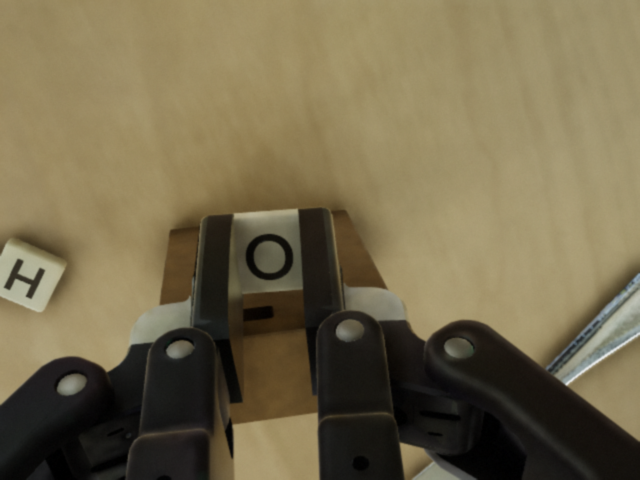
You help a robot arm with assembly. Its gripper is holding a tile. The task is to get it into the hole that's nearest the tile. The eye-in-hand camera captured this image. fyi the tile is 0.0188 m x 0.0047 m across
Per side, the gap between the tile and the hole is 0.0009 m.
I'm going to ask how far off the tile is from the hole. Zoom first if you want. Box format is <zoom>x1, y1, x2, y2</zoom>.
<zoom>70, 80, 400, 410</zoom>
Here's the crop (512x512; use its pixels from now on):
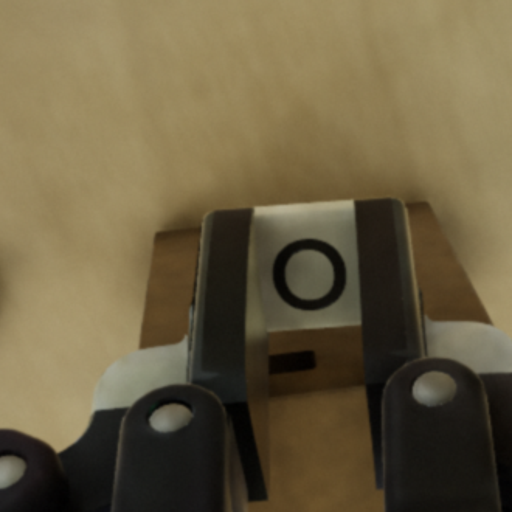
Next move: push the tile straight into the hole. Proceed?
Not yet. Turn the tile 6° counterclockwise, as seen from its back end. Shift the tile 10.6 mm left and 2.1 mm away from the camera. Then slide it straight in.
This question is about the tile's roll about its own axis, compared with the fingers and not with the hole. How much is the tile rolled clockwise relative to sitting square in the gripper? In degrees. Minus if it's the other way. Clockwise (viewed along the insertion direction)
1
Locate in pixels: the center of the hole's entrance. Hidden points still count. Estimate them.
x=249, y=367
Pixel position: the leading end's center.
x=314, y=323
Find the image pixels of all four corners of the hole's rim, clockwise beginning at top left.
x=183, y=366, x=314, y=349, x=317, y=368, x=182, y=386
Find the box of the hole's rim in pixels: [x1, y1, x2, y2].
[182, 349, 317, 386]
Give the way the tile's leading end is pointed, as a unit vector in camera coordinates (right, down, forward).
[0.07, 0.93, 0.36]
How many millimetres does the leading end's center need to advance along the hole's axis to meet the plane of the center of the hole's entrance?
7.0 mm
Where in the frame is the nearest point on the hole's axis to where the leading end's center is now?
x=244, y=326
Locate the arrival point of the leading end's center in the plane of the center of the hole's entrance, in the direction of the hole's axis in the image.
x=318, y=364
